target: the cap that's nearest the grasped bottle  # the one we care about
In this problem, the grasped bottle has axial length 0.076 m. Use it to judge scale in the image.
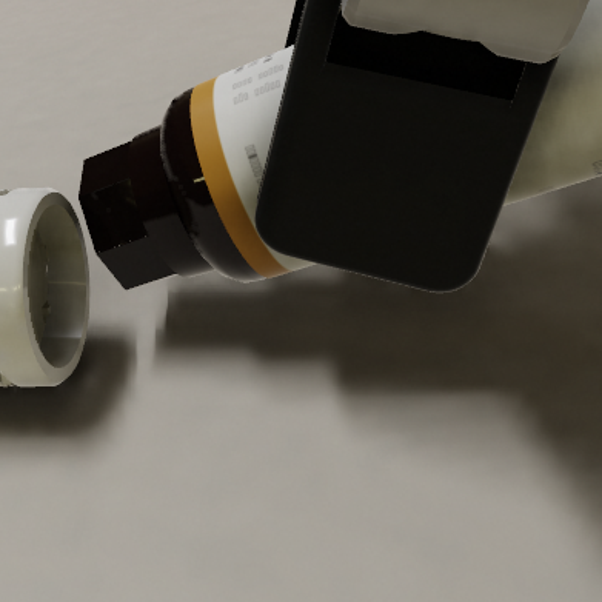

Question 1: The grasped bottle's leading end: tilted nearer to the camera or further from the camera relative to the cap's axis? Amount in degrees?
further, 7°
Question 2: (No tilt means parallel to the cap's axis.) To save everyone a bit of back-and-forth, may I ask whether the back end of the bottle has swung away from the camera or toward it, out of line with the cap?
Toward
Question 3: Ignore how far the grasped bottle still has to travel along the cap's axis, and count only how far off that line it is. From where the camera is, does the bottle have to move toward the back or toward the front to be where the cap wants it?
front
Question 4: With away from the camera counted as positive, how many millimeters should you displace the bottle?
-11.0 mm
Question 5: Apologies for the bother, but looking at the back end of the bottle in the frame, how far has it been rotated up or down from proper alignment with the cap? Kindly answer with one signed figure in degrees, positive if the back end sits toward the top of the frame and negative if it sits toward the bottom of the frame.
+15°
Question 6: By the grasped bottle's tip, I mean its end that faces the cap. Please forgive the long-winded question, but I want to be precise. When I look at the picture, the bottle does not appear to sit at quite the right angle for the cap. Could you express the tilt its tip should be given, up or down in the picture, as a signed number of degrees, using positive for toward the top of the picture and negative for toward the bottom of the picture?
+15°
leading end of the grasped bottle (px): [115, 223]
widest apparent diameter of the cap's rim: 163 px
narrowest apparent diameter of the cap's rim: 58 px
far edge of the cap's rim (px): [86, 282]
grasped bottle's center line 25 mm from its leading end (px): [305, 154]
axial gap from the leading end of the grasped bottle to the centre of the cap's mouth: 3.6 mm
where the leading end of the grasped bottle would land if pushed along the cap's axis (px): [88, 224]
